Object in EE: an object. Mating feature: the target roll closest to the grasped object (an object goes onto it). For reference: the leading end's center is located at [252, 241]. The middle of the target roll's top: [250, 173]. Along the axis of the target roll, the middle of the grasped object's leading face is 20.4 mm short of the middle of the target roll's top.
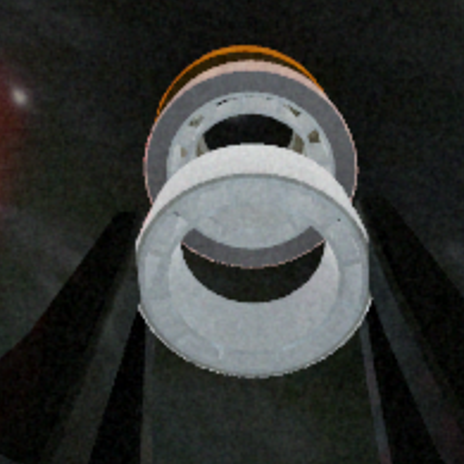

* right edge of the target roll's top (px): [358, 171]
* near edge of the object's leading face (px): [253, 143]
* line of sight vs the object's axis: 22 degrees
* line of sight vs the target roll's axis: 16 degrees
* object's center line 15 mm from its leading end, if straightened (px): [253, 277]
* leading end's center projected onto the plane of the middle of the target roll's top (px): [252, 205]
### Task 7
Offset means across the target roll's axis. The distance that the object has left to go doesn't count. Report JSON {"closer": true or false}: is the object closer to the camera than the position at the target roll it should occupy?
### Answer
{"closer": false}
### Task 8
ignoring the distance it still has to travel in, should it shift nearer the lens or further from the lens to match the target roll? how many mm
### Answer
nearer the lens, 7.2 mm
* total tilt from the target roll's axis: 0 degrees
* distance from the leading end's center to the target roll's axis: 7.2 mm
